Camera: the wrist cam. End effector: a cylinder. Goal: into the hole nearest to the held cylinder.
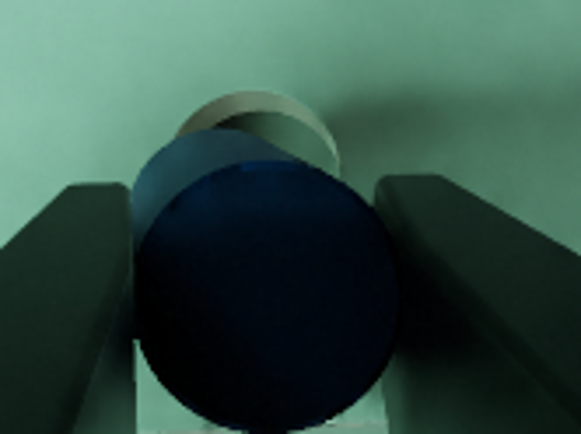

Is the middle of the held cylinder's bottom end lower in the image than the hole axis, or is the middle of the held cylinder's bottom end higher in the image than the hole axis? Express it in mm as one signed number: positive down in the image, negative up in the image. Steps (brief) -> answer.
Lower end at (218, 220), hole at (252, 178)
Gap along the axis ≈ 14.3 mm
Pushed straight in, it lands at (231, 231)
Its miss has a component of 52.5 px down in the image
Scale that way ≈ 10.49 px/mm
Offset = 52.5 / 10.49 = 5.0 mm
Final answer: 5.0

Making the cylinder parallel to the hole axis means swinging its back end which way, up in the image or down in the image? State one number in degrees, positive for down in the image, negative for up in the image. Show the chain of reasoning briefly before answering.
Lower end at (218, 220)
30 mm back along its center line: (244, 260)
If it were straight, that would be at (181, 190)
The difference has a component of 70.4 px down in the image
At about 14.38 px/mm, that's 70.4 / 14.38 = 4.9 mm
Its back end leans asin(4.9 / 30) = 9° that way, so its lower end points up in the image
Final answer: -9

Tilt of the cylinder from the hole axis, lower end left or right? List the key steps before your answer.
Lower end at (218, 220)
30 mm back along its center line: (244, 260)
If it were straight, that would be at (181, 190)
The difference has a component of 61.2 px right
At about 14.33 px/mm, that's 61.2 / 14.33 = 4.3 mm
Its back end leans asin(4.3 / 30) = 8° that way, so its lower end points left
Final answer: Left
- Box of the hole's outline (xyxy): [164, 91, 341, 267]
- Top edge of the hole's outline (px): (251, 90)
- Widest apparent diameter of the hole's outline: 177 px
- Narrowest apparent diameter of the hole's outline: 173 px
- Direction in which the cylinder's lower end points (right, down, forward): [0.00, -0.02, 1.00]
